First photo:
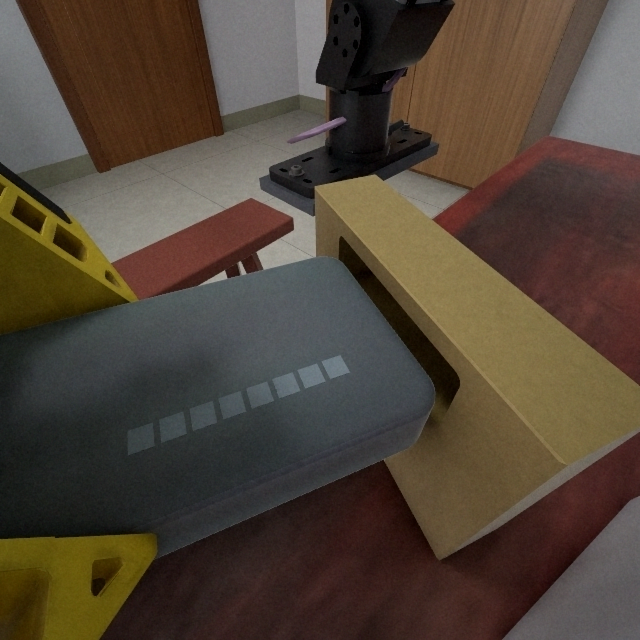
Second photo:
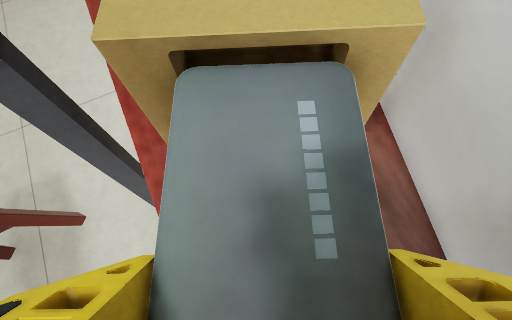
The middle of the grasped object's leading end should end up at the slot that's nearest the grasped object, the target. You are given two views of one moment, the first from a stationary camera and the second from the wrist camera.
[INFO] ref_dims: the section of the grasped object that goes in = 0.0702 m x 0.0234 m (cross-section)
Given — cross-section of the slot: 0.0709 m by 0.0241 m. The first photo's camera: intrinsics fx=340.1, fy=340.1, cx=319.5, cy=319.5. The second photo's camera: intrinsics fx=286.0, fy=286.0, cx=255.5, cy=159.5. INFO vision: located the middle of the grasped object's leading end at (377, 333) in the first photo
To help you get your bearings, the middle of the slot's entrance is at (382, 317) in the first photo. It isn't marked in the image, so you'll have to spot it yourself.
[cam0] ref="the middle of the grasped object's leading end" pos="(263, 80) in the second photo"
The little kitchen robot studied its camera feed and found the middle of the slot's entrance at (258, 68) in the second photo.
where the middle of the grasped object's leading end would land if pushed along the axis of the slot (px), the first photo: (384, 331)
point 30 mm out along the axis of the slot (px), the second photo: (260, 131)
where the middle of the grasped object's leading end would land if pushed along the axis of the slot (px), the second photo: (263, 75)
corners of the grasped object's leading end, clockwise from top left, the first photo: (340, 255), (442, 388), (423, 429), (338, 299)

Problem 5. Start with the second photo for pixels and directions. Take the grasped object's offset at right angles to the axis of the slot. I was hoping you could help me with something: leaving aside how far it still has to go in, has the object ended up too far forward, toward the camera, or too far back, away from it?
back

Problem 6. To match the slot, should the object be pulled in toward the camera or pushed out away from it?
Pulled in
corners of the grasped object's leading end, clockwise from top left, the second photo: (185, 64), (342, 58), (330, 93), (197, 98)

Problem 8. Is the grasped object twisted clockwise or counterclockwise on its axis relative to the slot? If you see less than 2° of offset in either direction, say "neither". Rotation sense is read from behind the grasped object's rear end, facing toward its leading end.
neither

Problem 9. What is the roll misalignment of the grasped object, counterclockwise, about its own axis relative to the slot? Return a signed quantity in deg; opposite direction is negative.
0
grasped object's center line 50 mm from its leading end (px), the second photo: (267, 191)
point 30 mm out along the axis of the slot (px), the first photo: (298, 345)
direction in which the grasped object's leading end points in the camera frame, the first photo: [0.93, -0.28, 0.26]

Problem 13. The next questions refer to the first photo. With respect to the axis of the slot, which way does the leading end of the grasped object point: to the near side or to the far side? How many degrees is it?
0°
